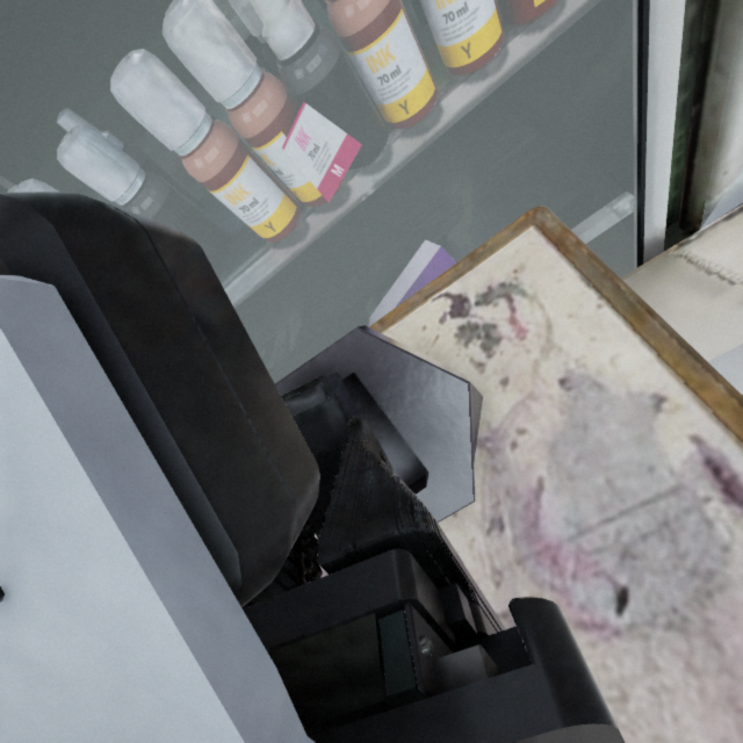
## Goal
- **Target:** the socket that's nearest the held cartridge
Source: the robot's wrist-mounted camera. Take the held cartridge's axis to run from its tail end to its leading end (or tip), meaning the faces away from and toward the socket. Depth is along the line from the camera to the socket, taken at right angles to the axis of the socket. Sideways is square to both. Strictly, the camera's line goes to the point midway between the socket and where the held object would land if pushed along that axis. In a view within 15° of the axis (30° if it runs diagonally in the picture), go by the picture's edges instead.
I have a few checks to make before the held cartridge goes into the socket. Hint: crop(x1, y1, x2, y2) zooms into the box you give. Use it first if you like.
crop(200, 220, 530, 550)
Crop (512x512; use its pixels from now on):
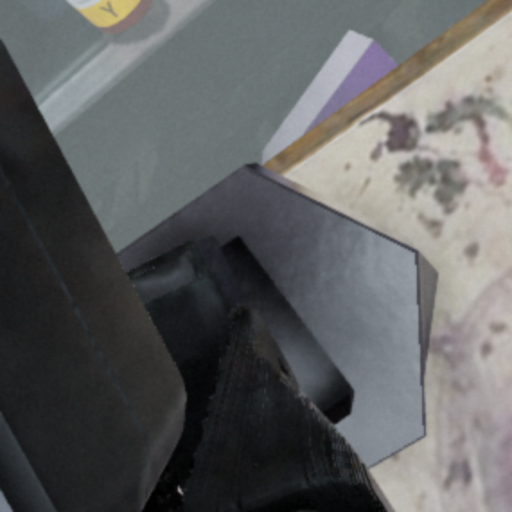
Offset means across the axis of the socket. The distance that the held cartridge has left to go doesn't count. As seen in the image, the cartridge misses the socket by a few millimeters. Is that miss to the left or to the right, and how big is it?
To the left, 10 mm
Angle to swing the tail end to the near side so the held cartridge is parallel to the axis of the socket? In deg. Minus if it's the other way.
-2.9
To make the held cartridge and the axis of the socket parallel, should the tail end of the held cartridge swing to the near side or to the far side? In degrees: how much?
2.9° to the far side
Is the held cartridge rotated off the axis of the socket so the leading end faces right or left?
Right
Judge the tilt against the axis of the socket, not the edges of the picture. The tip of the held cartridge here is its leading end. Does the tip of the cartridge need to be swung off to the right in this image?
No.
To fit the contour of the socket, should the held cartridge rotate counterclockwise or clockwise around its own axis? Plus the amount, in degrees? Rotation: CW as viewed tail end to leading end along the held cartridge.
8.0° counterclockwise
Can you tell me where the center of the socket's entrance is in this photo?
(258, 352)
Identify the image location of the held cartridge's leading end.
(216, 355)
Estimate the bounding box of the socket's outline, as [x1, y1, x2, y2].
[152, 236, 351, 463]
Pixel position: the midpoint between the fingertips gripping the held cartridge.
(199, 352)
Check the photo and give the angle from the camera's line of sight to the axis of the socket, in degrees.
19.8
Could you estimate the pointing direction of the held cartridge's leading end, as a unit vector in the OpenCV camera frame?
[0.16, -0.06, 0.99]
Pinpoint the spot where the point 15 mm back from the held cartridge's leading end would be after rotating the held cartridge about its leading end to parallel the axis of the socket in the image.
(205, 376)
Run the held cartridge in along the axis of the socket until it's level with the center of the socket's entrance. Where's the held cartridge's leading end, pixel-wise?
(222, 344)
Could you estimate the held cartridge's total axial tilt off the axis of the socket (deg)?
5.4
